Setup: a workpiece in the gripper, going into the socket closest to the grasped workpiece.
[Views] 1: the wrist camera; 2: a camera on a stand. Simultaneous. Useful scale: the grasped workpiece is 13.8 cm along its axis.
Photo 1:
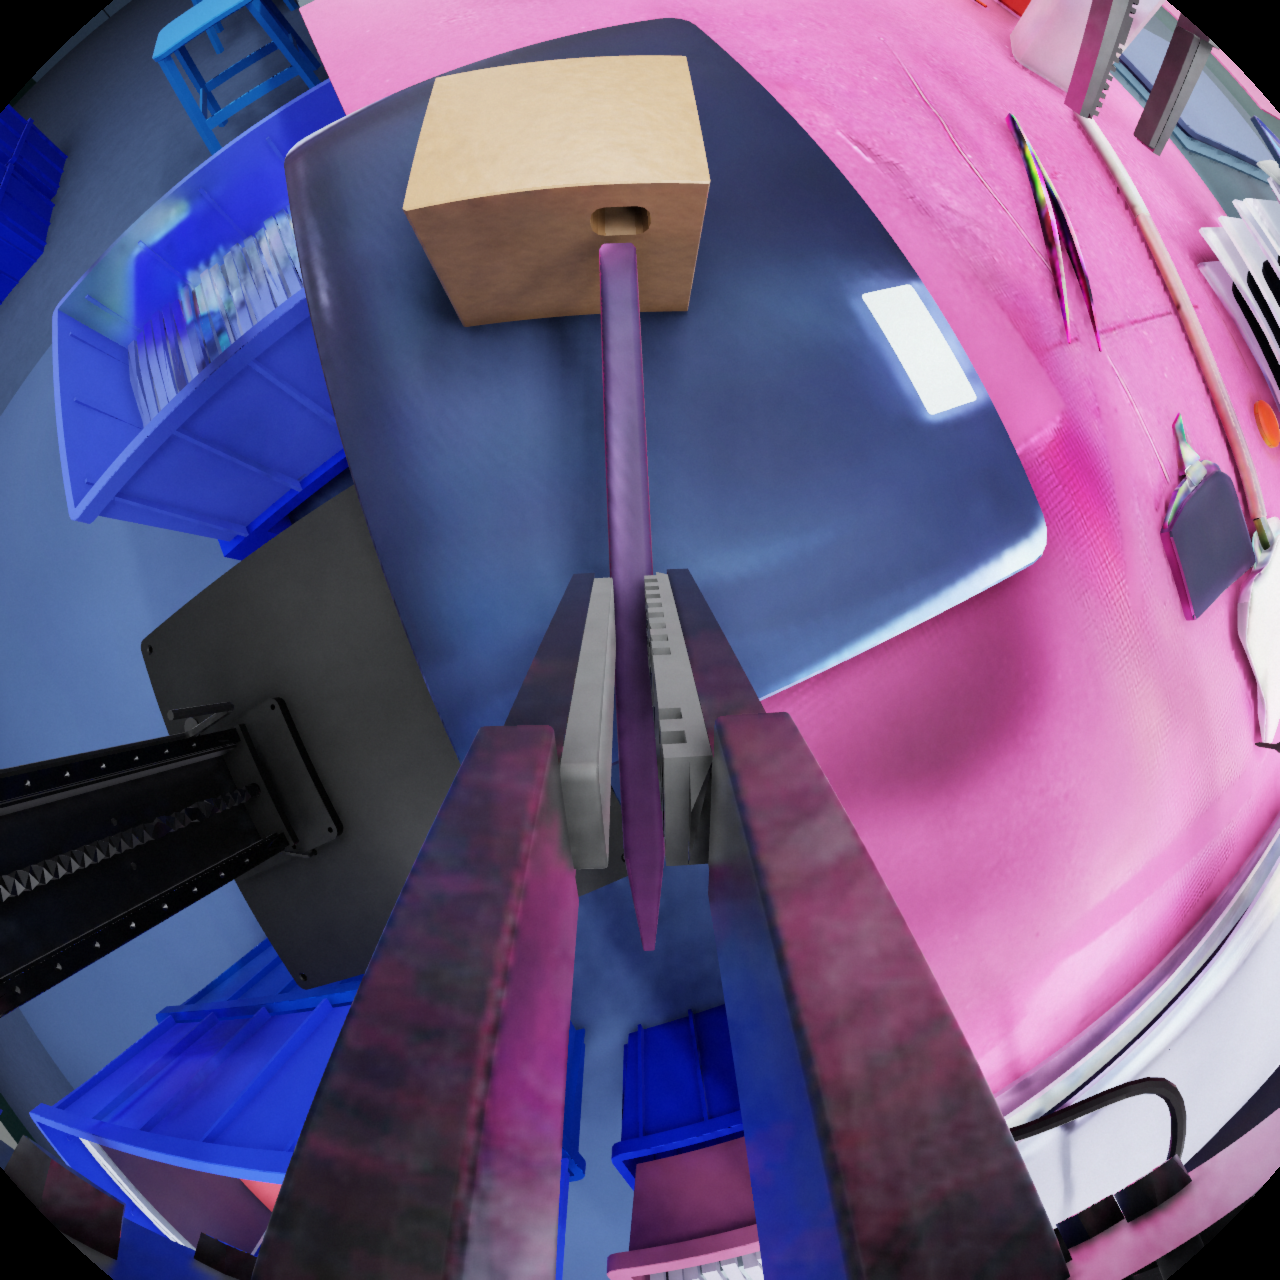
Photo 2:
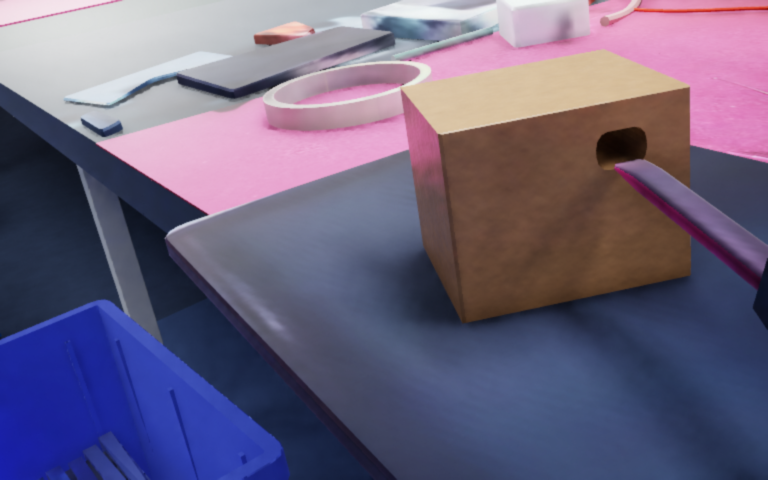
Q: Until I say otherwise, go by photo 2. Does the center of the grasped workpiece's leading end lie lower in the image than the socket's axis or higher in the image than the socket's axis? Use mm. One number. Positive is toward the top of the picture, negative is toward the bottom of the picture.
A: -1.9

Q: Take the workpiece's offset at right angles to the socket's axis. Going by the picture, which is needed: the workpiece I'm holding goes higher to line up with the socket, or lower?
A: higher

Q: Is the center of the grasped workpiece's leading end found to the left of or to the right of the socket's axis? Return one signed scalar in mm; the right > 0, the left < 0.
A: -0.6

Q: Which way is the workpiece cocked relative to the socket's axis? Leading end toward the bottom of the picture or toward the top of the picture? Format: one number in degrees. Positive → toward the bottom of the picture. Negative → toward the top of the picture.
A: -2

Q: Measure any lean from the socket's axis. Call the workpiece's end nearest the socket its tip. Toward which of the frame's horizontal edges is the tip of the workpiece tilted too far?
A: Toward the top edge
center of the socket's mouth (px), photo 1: x=620, y=221
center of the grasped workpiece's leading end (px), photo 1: x=617, y=244
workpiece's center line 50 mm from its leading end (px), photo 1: x=627, y=473
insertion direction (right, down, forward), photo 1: [-0.05, -1.00, 0.01]
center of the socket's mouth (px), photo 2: x=621, y=148
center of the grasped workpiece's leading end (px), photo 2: x=627, y=163
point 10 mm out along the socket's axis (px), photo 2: x=640, y=161
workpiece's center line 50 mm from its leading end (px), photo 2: x=749, y=257
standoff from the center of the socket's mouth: 5.1 mm
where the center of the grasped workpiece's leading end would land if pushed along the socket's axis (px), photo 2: x=618, y=156
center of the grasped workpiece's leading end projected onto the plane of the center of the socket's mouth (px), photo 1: x=616, y=226
